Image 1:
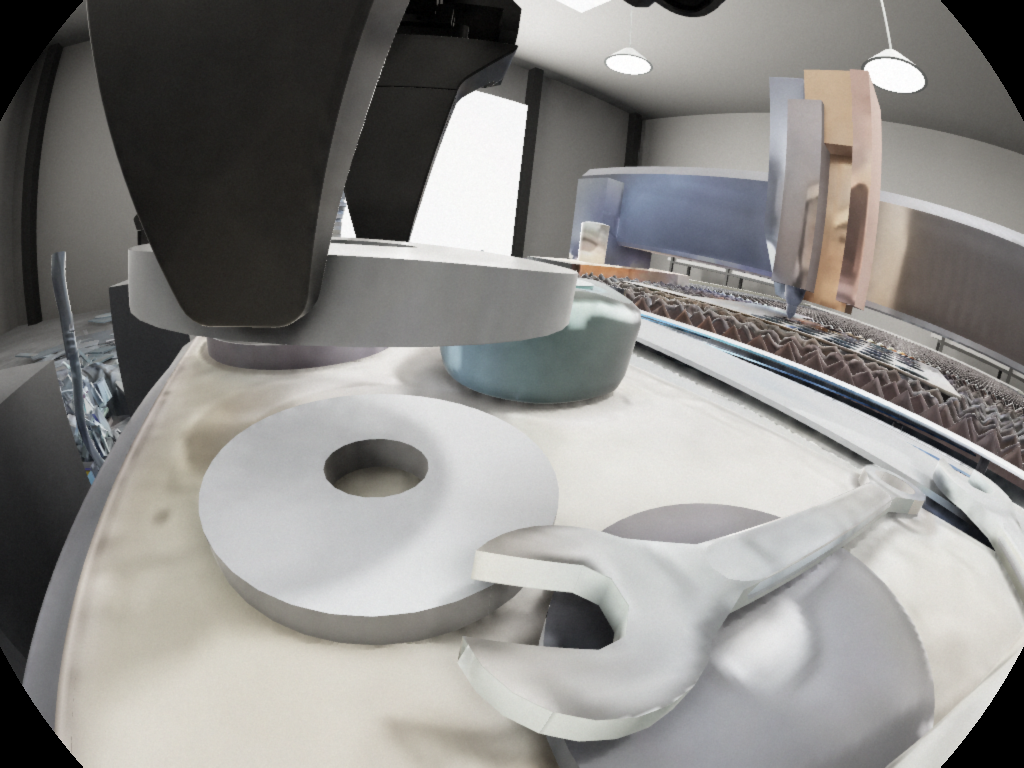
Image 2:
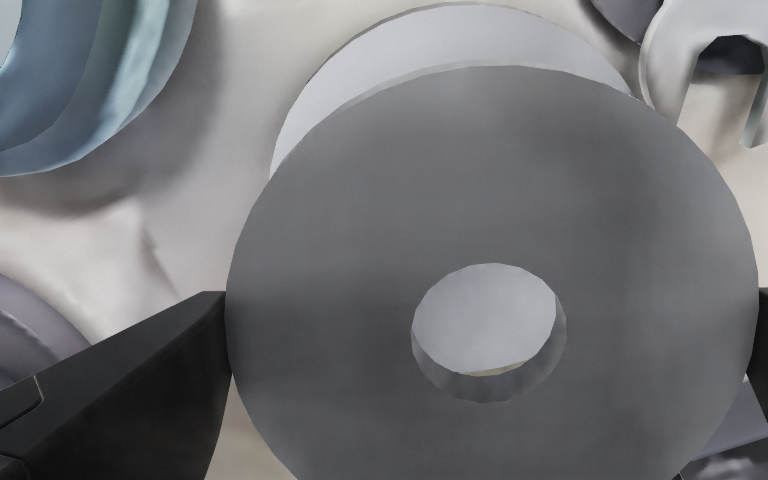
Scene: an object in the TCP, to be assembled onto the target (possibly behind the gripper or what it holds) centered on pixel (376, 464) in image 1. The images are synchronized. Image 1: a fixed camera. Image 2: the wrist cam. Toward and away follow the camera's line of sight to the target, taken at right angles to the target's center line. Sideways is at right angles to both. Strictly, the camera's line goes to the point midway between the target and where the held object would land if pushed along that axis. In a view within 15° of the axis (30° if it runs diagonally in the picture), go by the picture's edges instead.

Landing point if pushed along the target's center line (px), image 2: (462, 225)
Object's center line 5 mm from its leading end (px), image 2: (486, 327)

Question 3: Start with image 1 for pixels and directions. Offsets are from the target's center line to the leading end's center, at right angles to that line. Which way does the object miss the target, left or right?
left
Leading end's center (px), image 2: (482, 312)
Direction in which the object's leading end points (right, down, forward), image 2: [0.02, -0.34, 0.94]
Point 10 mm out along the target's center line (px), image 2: (466, 225)

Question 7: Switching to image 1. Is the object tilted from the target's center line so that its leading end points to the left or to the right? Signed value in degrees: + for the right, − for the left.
-3
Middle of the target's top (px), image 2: (461, 206)
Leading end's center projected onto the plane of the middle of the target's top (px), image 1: (357, 464)
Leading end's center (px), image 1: (351, 286)
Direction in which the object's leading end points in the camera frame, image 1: [-0.16, 0.93, 0.33]
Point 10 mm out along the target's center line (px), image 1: (373, 421)

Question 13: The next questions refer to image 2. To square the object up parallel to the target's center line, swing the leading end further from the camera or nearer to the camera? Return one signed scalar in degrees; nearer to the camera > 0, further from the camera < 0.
3
